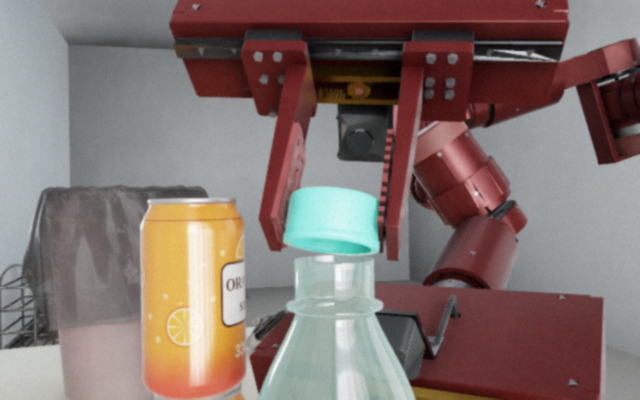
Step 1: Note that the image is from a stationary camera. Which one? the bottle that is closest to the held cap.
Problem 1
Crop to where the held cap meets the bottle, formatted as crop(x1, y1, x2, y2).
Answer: crop(250, 140, 460, 350)
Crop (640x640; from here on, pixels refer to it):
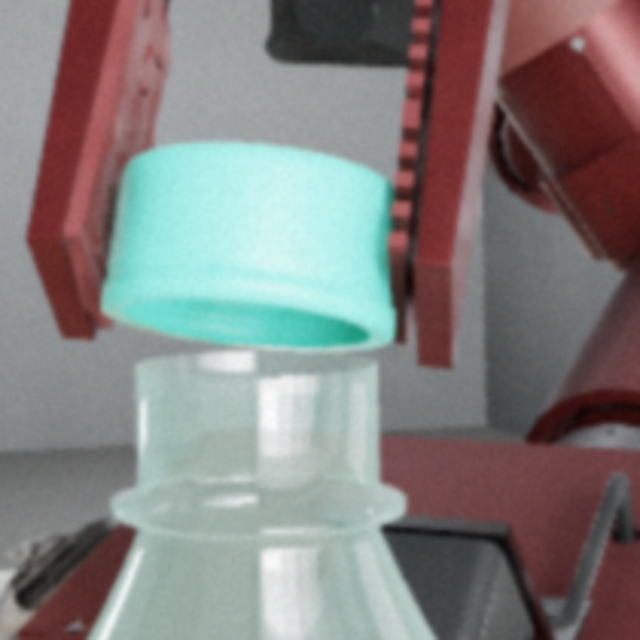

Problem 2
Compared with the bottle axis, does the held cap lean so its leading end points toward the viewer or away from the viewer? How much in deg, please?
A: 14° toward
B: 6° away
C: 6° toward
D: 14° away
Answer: A

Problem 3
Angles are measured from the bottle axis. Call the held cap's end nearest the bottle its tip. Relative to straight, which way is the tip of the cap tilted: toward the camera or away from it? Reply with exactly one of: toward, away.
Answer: toward

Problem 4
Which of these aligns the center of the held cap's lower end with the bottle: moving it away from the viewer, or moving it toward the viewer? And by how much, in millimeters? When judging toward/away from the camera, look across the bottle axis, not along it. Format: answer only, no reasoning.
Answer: 2.2 mm away

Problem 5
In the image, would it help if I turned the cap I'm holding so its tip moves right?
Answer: Yes
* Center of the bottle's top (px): (258, 494)
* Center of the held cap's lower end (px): (246, 324)
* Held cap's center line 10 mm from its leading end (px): (255, 238)
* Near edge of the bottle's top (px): (259, 524)
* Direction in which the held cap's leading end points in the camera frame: [-0.10, 0.96, -0.24]
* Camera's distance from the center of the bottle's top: 20.0 cm

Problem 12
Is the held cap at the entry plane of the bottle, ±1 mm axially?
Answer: No
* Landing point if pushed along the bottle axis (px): (249, 498)
